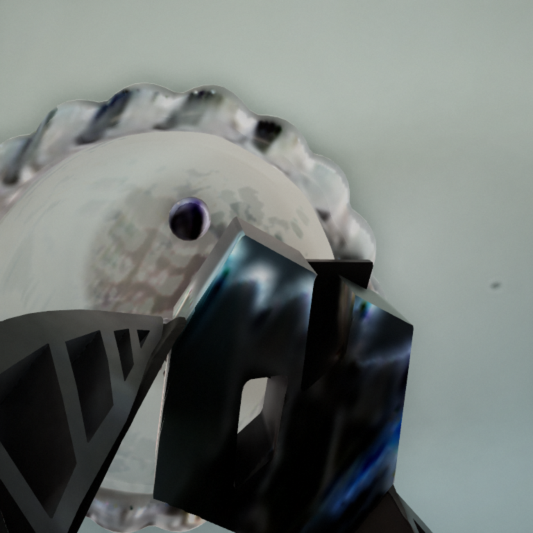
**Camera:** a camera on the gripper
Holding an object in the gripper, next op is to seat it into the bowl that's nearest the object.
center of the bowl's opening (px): (160, 328)
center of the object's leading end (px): (274, 373)
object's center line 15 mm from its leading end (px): (285, 405)
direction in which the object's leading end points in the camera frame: [-0.10, -0.21, 0.97]
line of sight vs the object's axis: 22°
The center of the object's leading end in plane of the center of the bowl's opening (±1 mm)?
no
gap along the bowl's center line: 3.3 mm
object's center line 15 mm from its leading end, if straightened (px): (285, 406)
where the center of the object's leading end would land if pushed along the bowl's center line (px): (272, 366)
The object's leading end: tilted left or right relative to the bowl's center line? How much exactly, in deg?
0°
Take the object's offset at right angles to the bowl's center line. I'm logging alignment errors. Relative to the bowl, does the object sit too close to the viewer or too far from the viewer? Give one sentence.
It sits too far from the viewer.
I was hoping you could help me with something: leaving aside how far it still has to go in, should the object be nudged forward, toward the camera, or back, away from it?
forward
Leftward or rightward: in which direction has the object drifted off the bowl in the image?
Rightward
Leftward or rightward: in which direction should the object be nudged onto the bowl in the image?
Leftward
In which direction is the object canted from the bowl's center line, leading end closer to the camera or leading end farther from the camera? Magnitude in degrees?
farther, 1°
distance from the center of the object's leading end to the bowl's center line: 23.5 mm
